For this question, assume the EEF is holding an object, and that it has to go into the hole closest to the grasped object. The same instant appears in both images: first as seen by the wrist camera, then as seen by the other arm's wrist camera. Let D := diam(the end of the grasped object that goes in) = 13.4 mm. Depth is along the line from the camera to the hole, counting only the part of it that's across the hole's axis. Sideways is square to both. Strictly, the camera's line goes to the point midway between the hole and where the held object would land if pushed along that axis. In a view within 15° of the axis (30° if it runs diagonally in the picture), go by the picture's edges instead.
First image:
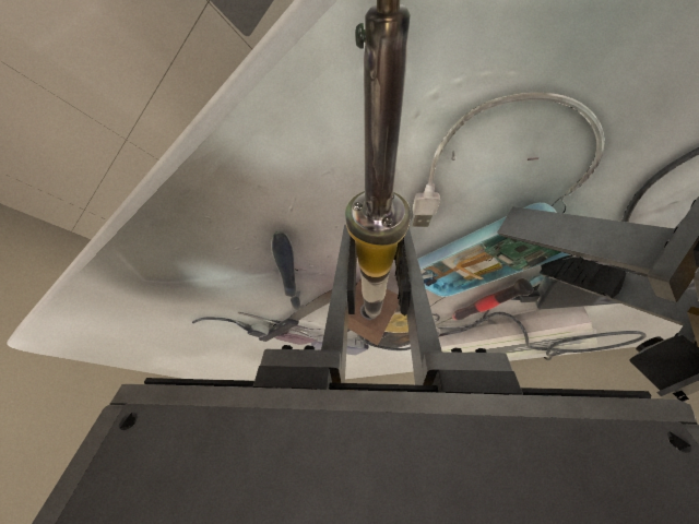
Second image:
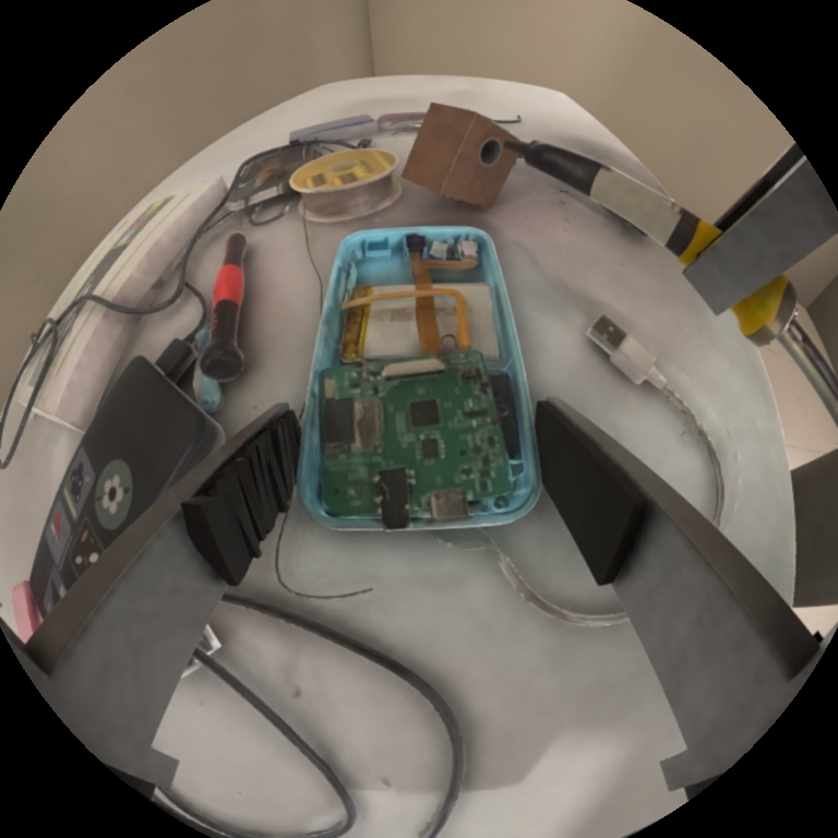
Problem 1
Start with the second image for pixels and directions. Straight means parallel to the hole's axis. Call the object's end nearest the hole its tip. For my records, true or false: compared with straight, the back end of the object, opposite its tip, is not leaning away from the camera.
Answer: False

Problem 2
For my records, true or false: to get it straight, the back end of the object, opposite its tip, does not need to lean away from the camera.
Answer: True
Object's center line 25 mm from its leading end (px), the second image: (556, 162)
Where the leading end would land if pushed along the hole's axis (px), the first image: (371, 319)
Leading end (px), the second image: (507, 144)
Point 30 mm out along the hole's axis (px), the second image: (541, 174)
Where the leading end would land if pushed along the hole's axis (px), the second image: (489, 137)

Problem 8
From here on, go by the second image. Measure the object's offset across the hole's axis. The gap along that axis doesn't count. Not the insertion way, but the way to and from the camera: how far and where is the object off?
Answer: 5 mm too close to the camera

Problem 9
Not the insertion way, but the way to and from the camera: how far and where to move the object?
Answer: 5 mm farther from the camera
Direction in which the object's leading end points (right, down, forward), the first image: [0.05, 0.54, 0.84]
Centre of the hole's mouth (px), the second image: (490, 152)
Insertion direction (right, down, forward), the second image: [-0.63, -0.71, 0.33]

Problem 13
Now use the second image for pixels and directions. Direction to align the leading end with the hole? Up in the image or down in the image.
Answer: Down

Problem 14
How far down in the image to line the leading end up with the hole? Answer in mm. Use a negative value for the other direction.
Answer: 7
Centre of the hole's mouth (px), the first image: (369, 311)
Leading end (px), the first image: (372, 315)

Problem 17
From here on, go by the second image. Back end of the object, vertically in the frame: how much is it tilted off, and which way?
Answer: 3°, up
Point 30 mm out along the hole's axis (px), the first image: (373, 296)
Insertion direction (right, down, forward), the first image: [-0.06, 0.54, 0.84]

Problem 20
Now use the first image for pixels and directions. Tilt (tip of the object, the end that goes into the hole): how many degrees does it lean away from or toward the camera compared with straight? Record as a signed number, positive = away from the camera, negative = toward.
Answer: 2°

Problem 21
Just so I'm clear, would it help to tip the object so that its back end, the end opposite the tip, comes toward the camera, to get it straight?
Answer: No
